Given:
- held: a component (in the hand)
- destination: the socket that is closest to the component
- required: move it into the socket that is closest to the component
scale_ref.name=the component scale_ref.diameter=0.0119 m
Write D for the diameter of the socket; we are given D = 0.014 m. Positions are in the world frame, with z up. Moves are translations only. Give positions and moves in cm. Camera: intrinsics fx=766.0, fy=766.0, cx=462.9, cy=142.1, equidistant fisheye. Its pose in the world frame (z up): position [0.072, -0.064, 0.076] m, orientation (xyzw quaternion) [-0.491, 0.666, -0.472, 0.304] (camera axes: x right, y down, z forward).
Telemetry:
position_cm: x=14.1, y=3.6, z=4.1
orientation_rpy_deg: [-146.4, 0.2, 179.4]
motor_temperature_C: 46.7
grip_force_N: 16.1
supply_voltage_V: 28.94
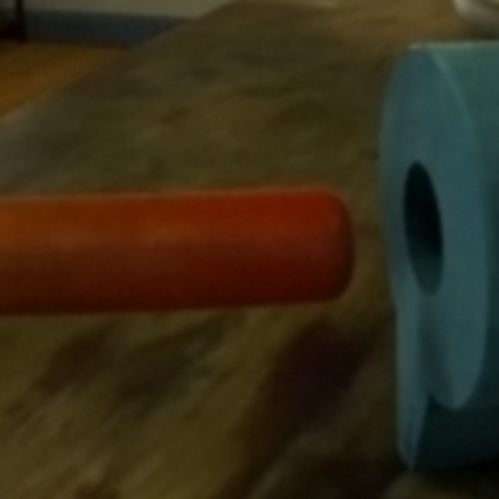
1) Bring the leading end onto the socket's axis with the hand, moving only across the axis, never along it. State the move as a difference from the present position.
x=-0.2, y=0.0, z=0.2

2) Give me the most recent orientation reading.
[-146.4, 0.2, 179.4]

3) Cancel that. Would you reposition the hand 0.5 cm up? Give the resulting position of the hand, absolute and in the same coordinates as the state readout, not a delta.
x=14.1, y=3.6, z=4.6
